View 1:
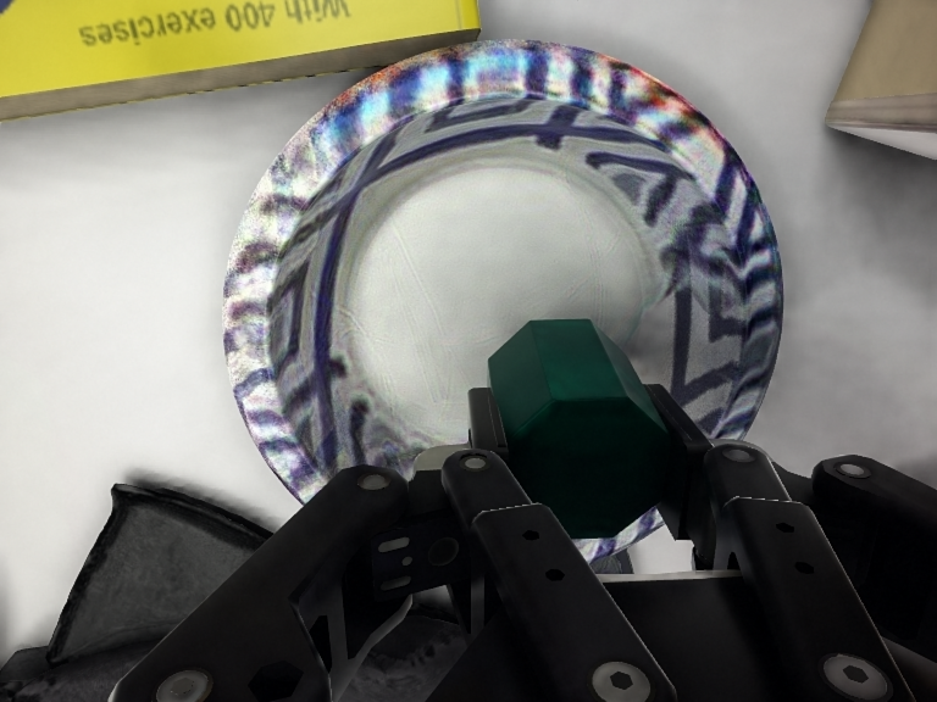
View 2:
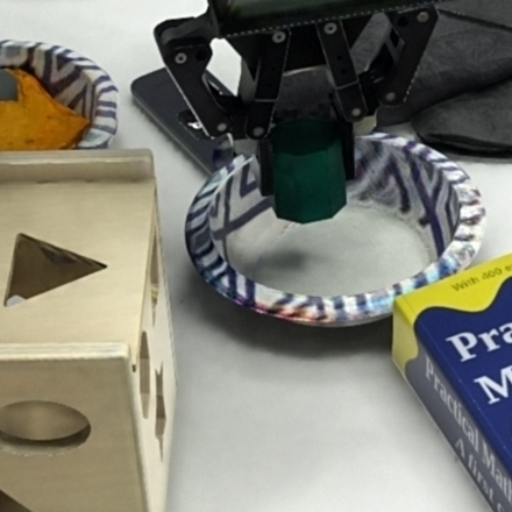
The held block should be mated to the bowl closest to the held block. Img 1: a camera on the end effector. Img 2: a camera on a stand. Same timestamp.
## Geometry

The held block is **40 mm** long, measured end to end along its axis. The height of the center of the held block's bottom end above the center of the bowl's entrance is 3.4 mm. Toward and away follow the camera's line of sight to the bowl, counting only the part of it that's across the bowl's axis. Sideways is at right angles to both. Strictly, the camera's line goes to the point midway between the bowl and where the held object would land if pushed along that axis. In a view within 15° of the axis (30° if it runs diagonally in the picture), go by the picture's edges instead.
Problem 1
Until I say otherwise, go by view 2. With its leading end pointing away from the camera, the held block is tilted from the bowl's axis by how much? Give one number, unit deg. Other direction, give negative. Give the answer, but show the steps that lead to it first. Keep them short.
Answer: If it were straight, the held block would be seen about 51° from end-on
It's seen about 59° from end-on
Its tail end leans 59 - 51 = 8° further from the camera, so its leading end points nearer to the camera
So: -8
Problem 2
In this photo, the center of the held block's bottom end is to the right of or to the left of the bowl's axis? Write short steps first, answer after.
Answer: Leading end at (308, 204), bowl at (334, 214)
Gap along the axis ≈ 3.4 mm
Pushed straight in, it lands at (308, 209)
Its miss has a component of 25.6 px to the left
Scale that way ≈ 1.97 px/mm
Offset = 25.6 / 1.97 = 13.0 mm
So: Left
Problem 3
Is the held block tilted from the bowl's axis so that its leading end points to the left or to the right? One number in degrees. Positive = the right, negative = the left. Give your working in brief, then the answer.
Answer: Leading end at (308, 204)
30 mm back along its center line: (303, 153)
If it were straight, that would be at (305, 157)
The difference has a component of 1.7 px to the left
At about 2.0 px/mm, that's 1.7 / 2.0 = 0.8 mm
Its tail end leans asin(0.8 / 30) = 2° that way, so its leading end points to the right
So: 2
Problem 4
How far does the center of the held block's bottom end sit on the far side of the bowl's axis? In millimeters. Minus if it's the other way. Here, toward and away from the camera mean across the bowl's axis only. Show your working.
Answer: View 2: leading end at (308, 204), bowl at (334, 214)
View 1: leading end at (555, 381), bowl at (511, 350)
Let g be the gap along the axis, d the offset away from view 2's camera, and s the offset to the right in view 2
s ≈ -13.0 mm
In view 2 it looks 5.9 mm out along the axis: 0.78 g + 0.63 d = 5.9
In view 1 it looks 8.1 mm across the axis (right is positive): -0.54 d - 0.84 s = 8.1
Solving: g = 3.3 mm, d = 5.2 mm
So: 5.2
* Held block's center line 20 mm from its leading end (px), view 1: (569, 422)
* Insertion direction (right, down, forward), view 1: [-0.06, -0.31, 0.95]
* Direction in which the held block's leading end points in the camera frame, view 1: [-0.05, -0.45, 0.89]
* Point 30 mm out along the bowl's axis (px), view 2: (332, 167)
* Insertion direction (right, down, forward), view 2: [0.02, 0.78, 0.62]
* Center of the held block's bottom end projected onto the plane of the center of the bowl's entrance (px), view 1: (553, 377)
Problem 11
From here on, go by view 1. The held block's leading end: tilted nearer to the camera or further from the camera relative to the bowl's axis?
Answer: Nearer
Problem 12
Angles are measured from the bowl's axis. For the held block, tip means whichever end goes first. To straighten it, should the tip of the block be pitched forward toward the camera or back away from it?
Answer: The tip should be pitched back away from the camera.
